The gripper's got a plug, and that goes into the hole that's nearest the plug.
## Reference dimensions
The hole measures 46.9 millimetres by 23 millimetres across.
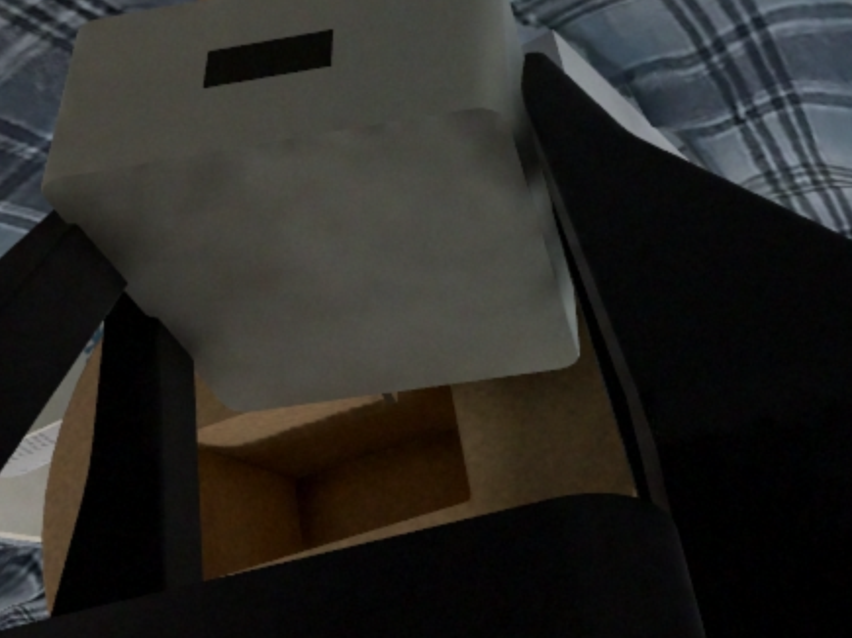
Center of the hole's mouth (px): (311, 467)
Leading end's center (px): (435, 379)
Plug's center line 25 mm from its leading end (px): (386, 285)
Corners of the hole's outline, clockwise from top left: (169, 438), (442, 346), (472, 500), (181, 588)
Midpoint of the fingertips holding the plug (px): (341, 148)
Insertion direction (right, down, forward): [0.34, 0.34, 0.88]
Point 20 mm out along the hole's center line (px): (234, 440)
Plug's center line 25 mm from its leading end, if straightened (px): (351, 330)
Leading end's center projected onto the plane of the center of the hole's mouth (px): (443, 384)
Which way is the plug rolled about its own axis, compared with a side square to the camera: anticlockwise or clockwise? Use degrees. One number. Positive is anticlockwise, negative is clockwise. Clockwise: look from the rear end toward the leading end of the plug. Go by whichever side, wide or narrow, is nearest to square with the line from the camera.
-23
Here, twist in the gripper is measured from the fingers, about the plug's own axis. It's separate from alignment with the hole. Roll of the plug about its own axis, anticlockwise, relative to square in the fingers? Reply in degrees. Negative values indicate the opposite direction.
-7
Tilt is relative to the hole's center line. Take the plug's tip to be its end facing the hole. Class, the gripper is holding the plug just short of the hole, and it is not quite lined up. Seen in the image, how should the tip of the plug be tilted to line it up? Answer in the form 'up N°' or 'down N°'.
up 16°
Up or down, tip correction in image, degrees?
Up 16°
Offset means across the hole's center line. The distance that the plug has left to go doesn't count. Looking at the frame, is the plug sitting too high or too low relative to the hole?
Too high
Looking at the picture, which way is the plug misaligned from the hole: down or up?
Up
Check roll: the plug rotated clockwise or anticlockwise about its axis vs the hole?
Clockwise
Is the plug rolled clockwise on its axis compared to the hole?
Yes
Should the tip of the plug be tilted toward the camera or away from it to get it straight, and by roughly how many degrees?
Toward the camera, 3°
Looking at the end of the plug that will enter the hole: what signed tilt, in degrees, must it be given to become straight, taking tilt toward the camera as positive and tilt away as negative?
3°
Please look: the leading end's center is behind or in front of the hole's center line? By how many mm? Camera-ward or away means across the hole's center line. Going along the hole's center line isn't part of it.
14 mm in front
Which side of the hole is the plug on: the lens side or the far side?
the lens side
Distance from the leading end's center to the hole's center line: 23 mm
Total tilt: 16°
